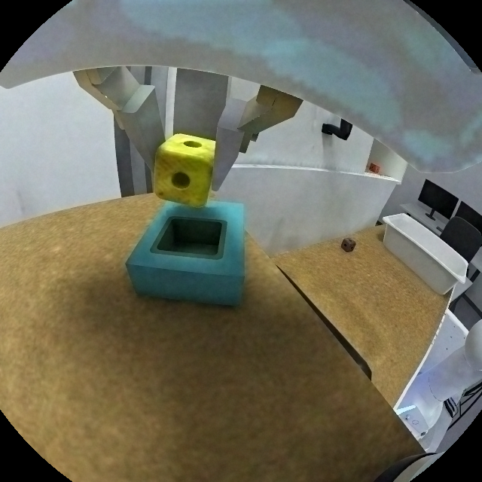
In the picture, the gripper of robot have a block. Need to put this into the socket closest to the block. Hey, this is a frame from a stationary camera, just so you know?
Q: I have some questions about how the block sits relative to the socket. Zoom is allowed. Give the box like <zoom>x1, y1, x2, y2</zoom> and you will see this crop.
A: <zoom>80, 100, 290, 310</zoom>
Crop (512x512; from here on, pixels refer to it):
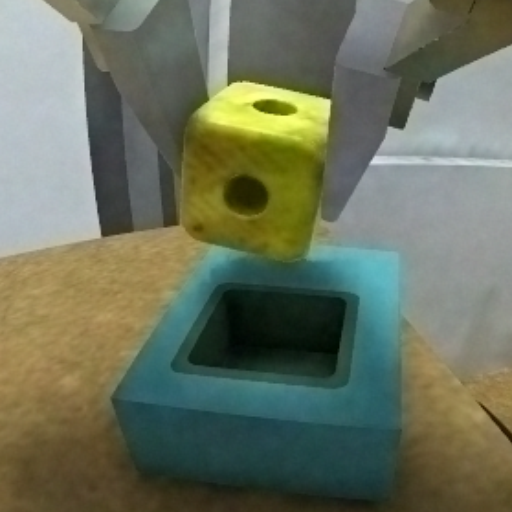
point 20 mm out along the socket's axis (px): (270, 263)
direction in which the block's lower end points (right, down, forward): [-0.27, 0.68, 0.68]
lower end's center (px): (257, 221)
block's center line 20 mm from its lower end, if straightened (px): (256, 156)
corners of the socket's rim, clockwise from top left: (226, 288), (347, 298), (334, 379), (184, 364)
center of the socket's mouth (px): (272, 327)
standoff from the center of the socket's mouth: 21.7 mm
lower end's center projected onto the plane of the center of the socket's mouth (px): (259, 284)
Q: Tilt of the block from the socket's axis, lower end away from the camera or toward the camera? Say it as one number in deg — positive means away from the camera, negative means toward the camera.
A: 11.1
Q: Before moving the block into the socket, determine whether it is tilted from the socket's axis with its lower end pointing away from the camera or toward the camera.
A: away
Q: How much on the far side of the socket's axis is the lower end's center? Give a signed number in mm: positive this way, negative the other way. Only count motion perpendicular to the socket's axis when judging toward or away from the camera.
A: 24.7
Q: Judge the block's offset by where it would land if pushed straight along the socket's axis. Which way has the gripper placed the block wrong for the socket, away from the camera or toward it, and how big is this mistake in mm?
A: Away from the camera, 24.7 mm.
